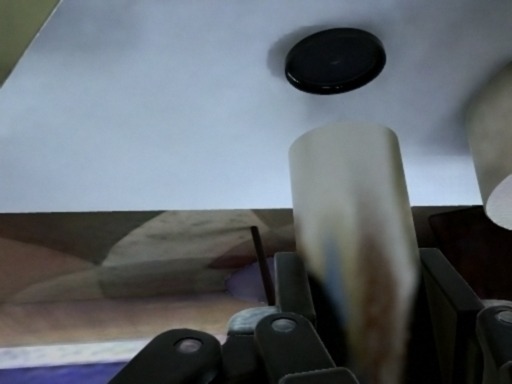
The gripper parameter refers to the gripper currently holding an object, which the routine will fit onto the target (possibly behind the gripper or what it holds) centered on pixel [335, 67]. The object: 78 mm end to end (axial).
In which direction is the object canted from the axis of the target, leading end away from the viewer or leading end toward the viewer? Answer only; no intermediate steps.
away

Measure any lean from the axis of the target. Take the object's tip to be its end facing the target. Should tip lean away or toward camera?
toward

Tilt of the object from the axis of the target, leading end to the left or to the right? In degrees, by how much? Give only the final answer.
right, 1°

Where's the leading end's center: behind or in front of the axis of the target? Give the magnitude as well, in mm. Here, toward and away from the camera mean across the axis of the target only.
in front, 10 mm

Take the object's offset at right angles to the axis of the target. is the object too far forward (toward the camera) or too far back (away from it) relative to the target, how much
too far forward, 10 mm

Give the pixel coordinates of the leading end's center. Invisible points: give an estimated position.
(342, 150)

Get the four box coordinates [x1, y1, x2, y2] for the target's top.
[285, 34, 386, 95]

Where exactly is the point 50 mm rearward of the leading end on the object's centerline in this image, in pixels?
(366, 323)

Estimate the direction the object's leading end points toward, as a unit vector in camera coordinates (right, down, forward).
[-0.06, -0.90, 0.43]

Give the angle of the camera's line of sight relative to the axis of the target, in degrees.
56°

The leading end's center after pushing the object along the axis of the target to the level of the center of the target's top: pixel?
(327, 50)

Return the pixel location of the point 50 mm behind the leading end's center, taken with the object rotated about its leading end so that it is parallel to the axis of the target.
(368, 324)
